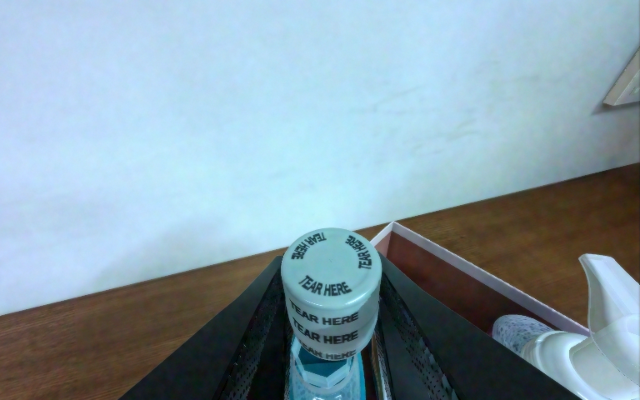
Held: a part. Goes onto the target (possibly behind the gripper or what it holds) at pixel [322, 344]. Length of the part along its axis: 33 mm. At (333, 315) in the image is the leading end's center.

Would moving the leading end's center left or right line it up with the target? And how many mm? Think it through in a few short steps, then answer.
Leading end at (333, 315), target at (322, 344)
Gap along the axis ≈ 18.4 mm
Pushed straight on, it lands at (333, 334)
Its miss has a component of 11.6 px right
Scale that way ≈ 2.33 px/mm
Offset = 11.6 / 2.33 = 5.0 mm
Answer: 5.0 mm left
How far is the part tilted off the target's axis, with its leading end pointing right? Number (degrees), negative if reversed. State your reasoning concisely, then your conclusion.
Leading end at (333, 315)
30 mm back along its center line: (330, 265)
If it were straight, that would be at (331, 270)
The difference has a component of 0.1 px left
At about 3.23 px/mm, that's 0.1 / 3.23 = 0.0 mm
Its top leans asin(0.0 / 30) = 0° that way
Answer: 0
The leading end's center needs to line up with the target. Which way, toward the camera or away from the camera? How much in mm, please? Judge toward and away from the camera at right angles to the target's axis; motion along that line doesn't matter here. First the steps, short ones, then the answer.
Leading end at (333, 315), target at (322, 344)
Gap along the axis ≈ 18.4 mm
Pushed straight on, it lands at (333, 334)
Its miss has a component of 8.5 px away from the camera
Scale that way ≈ 2.53 px/mm
Offset = 8.5 / 2.53 = 3.4 mm
Answer: 3.4 mm toward
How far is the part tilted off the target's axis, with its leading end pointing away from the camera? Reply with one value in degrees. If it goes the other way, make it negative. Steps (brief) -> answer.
Leading end at (333, 315)
30 mm back along its center line: (330, 265)
If it were straight, that would be at (331, 270)
The difference has a component of 6.1 px away from the camera
At about 2.78 px/mm, that's 6.1 / 2.78 = 2.2 mm
Its top leans asin(2.2 / 30) = 4° that way, so its leading end points toward the camera
Answer: -4
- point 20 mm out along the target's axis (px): (320, 323)
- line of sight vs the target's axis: 19°
